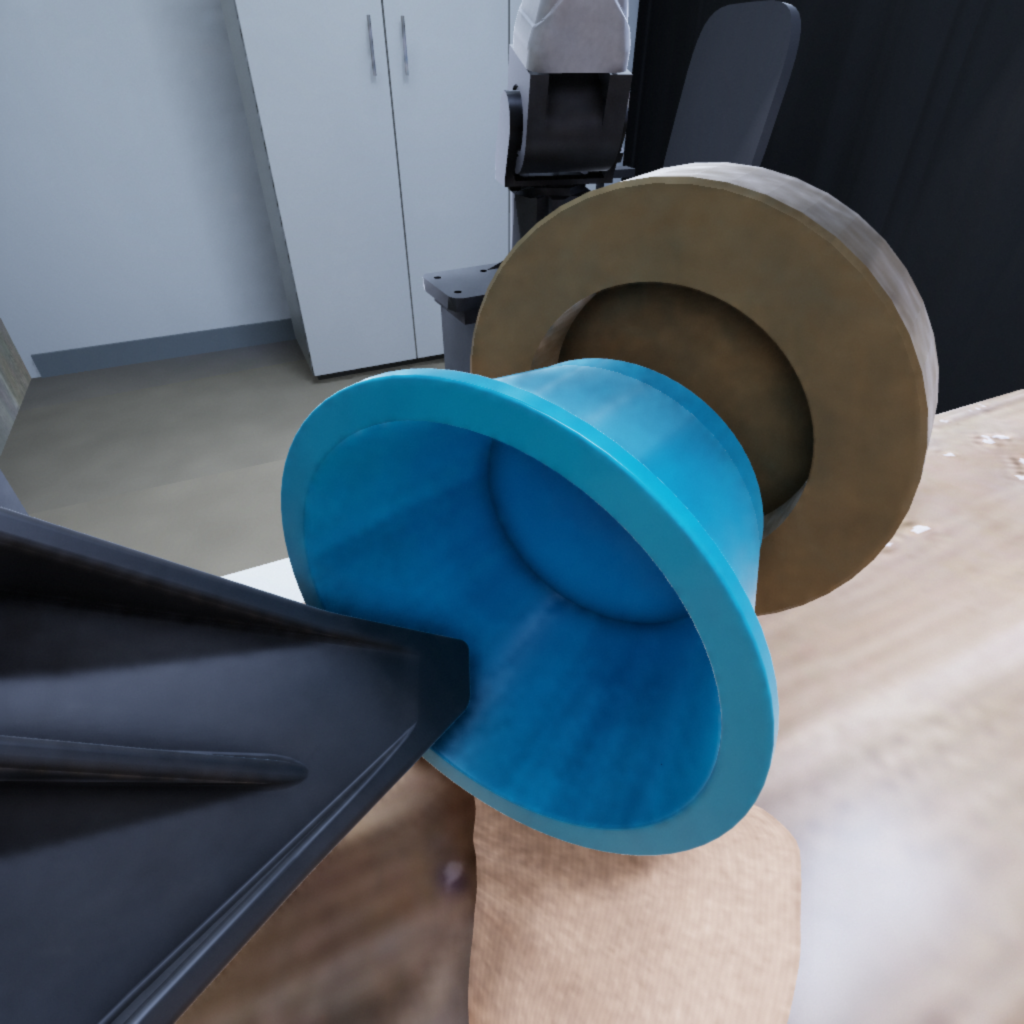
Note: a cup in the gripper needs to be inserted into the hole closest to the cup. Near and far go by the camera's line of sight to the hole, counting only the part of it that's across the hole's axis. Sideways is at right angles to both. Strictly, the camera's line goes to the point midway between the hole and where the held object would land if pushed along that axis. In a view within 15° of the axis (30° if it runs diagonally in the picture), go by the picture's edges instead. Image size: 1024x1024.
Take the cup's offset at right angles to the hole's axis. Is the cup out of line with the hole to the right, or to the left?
right

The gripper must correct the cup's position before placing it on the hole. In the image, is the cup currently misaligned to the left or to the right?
To the right

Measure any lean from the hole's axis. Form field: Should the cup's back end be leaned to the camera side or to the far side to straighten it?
The back end should be leaned 3° to the far side.

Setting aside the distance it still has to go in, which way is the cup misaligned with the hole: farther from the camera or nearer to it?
Farther

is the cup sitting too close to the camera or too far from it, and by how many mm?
too far from the camera, 2.5 mm
